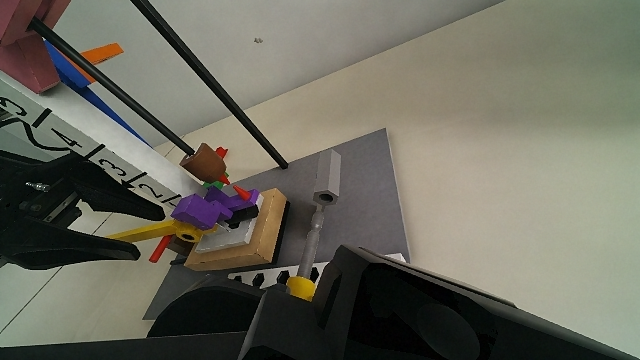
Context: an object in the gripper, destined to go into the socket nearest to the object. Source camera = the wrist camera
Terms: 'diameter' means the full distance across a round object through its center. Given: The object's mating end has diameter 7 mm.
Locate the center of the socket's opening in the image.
[325, 198]
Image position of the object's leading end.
[319, 212]
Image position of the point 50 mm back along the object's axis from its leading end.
[298, 292]
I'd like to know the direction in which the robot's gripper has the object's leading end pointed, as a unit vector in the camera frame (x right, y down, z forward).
[0.20, -0.68, 0.70]
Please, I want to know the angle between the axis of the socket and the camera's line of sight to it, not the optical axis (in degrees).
53 degrees
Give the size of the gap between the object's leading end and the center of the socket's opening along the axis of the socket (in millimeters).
9.7 mm
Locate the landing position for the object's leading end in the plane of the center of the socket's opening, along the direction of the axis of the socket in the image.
[320, 200]
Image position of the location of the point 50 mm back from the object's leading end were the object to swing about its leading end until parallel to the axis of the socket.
[309, 296]
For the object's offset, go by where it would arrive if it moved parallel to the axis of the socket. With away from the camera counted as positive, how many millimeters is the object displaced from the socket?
2.7 mm
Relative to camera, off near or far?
Far
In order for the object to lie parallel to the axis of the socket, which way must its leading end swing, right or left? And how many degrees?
Left, 6 degrees
